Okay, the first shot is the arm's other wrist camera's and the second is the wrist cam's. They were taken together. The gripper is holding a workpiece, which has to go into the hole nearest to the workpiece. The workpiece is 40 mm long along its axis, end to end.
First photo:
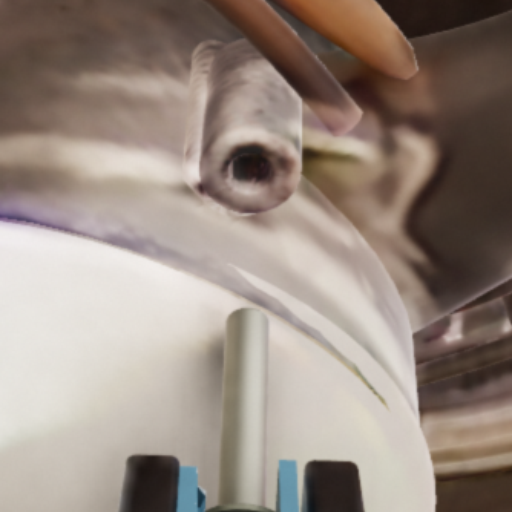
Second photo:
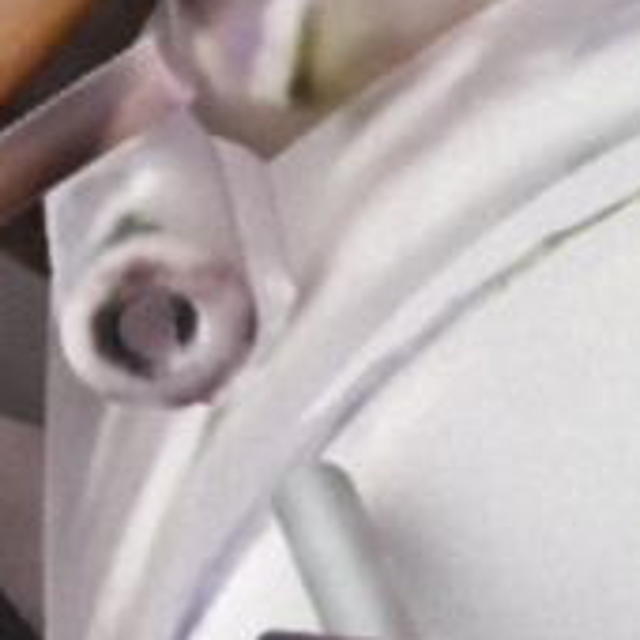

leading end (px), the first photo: (247, 319)
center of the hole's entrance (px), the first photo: (249, 173)
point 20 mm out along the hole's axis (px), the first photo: (242, 261)
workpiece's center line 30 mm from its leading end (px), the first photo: (241, 503)
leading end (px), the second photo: (310, 492)
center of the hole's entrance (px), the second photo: (160, 331)
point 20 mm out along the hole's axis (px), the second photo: (184, 483)
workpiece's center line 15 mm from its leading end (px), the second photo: (367, 620)
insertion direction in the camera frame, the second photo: [-0.15, -0.55, 0.82]
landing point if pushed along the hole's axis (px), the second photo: (274, 325)
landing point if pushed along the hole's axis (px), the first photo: (254, 221)

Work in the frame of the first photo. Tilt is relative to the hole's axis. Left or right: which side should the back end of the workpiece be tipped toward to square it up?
Left

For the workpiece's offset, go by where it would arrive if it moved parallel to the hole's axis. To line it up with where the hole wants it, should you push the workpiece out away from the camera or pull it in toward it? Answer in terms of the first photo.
Pull in

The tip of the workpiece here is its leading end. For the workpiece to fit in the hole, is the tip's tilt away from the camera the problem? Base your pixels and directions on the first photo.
No

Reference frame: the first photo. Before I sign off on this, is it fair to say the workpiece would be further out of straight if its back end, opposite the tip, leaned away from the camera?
Yes

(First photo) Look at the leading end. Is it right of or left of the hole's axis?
right

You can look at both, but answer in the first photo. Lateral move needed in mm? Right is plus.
-1 mm

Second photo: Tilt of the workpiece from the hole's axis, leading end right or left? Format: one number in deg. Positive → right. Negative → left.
-7

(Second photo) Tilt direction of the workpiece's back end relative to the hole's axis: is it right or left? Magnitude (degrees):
right, 7°

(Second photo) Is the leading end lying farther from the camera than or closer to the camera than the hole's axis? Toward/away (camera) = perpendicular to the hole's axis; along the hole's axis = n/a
farther
